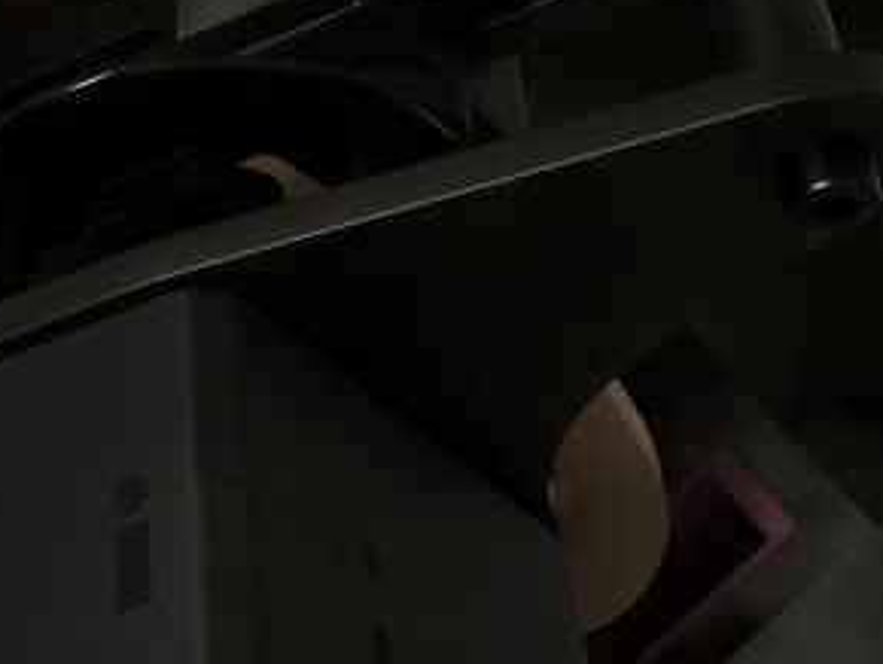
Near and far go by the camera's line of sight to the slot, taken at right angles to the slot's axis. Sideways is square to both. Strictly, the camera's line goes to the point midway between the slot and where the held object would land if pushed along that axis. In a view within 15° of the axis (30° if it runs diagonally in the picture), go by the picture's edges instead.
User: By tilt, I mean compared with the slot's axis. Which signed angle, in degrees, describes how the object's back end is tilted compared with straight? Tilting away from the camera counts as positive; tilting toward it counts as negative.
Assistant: +18.9°

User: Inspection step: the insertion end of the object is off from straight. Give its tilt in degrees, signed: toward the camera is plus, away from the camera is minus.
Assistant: 18.9°

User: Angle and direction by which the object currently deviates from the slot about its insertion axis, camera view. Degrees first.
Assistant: 15.6° clockwise

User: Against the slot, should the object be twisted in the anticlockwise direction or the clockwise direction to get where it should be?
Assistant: anticlockwise

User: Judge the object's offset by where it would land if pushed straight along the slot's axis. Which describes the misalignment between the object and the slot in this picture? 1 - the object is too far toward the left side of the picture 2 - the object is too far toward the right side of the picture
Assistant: 1

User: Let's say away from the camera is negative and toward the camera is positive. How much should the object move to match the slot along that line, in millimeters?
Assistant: -2.9 mm

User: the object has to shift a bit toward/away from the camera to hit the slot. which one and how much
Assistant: away, 2.9 mm

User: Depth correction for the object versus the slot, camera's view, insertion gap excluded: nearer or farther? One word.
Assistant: farther
